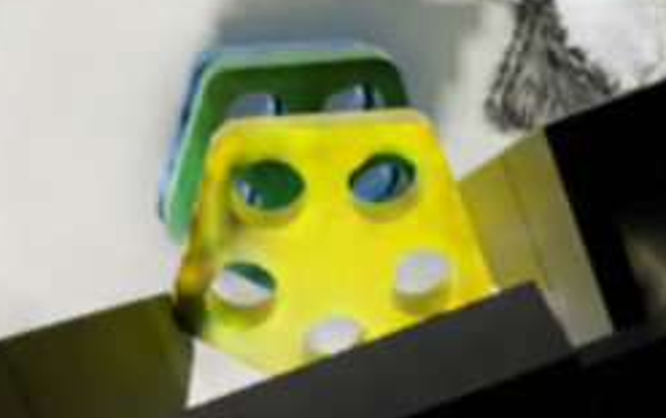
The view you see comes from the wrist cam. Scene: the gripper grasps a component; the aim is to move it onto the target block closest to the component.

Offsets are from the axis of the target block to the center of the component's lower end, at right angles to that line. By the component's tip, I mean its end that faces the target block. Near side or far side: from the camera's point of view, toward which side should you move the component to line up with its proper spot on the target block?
Near side
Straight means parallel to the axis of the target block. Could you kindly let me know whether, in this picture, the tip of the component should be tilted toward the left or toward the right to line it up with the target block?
The tip should be tilted toward the left.
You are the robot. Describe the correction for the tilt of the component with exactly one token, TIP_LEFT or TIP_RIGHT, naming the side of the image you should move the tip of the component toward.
TIP_LEFT
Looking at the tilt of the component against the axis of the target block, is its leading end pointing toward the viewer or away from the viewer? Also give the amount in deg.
7 deg away
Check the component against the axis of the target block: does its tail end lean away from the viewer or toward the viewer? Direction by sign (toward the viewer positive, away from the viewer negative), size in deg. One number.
7
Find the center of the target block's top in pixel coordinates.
(306,179)
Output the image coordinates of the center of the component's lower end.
(329,241)
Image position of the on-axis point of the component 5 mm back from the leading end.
(330,254)
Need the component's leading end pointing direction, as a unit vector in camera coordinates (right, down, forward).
[-0.09, -0.24, 0.97]
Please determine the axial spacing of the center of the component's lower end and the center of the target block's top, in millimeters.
18.3
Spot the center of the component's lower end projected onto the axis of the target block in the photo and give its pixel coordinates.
(325,225)
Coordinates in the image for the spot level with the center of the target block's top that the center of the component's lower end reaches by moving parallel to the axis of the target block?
(310,194)
